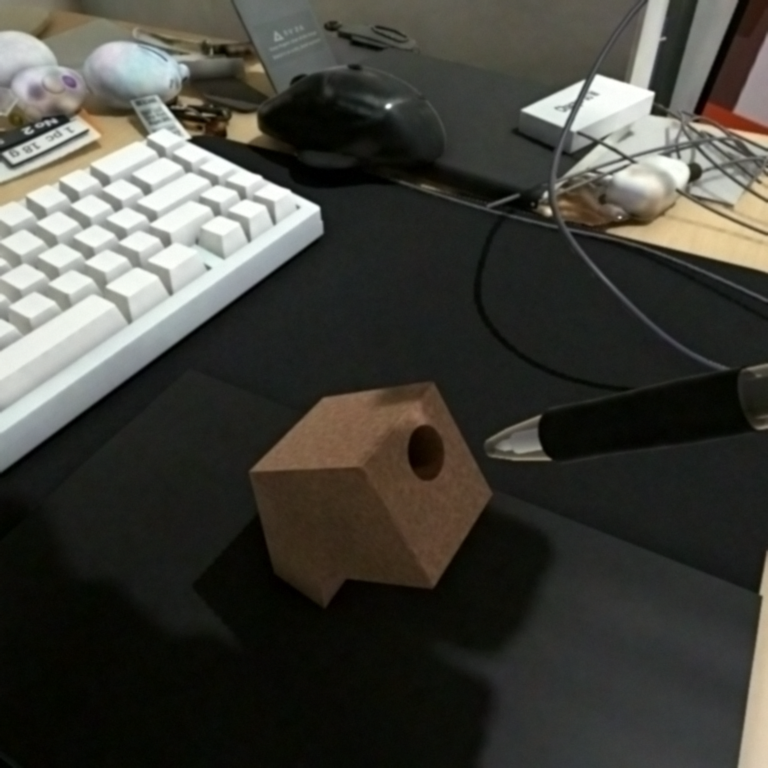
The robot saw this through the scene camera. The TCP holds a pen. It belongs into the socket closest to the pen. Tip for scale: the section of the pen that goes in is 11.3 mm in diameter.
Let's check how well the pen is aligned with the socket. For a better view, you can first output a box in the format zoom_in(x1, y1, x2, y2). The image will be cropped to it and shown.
zoom_in(360, 270, 700, 610)
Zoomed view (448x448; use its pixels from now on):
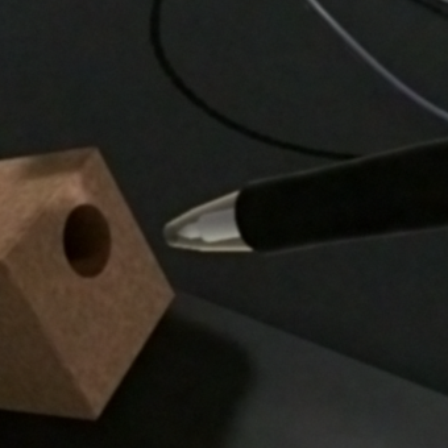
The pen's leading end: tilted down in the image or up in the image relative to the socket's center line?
Down
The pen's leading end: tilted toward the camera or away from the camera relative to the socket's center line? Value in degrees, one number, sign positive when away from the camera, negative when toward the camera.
5
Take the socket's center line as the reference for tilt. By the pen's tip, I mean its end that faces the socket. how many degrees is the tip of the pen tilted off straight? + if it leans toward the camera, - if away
-5°
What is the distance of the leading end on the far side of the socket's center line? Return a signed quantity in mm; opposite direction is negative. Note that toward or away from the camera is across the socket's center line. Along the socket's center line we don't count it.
-0.3
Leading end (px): (170, 234)
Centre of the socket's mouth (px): (87, 240)
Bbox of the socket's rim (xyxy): [62, 203, 111, 278]
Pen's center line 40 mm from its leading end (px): (398, 191)
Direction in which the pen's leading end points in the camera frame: [-0.64, 0.21, 0.74]
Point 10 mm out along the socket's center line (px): (132, 238)
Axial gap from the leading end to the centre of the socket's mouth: 18.3 mm
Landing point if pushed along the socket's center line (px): (86, 239)
